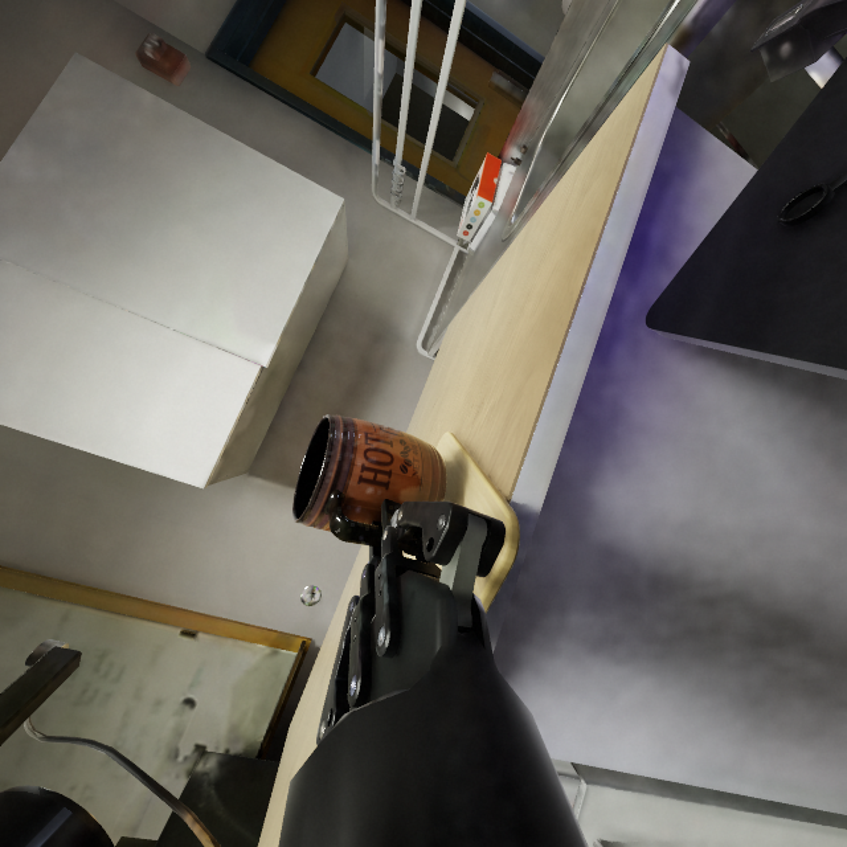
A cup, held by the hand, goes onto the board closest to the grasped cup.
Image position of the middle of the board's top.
[435, 519]
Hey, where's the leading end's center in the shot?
[419, 488]
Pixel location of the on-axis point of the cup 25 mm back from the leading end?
[397, 482]
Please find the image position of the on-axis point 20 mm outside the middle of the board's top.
[417, 513]
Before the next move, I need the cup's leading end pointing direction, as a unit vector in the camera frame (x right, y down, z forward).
[0.80, 0.32, 0.51]
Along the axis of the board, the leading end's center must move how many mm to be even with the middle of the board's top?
32 mm
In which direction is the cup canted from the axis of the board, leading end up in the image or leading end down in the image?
Up
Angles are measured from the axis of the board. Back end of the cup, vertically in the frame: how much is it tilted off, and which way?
6°, down
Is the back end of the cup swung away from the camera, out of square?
No
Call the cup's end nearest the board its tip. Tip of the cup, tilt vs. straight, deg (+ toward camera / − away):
-20°
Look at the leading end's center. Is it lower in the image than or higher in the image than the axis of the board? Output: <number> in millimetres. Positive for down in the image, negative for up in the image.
-24
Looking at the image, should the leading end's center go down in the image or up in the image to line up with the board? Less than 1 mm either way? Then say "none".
Down
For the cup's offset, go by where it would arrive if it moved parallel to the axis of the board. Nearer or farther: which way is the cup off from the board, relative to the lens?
Nearer
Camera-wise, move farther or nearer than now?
Farther
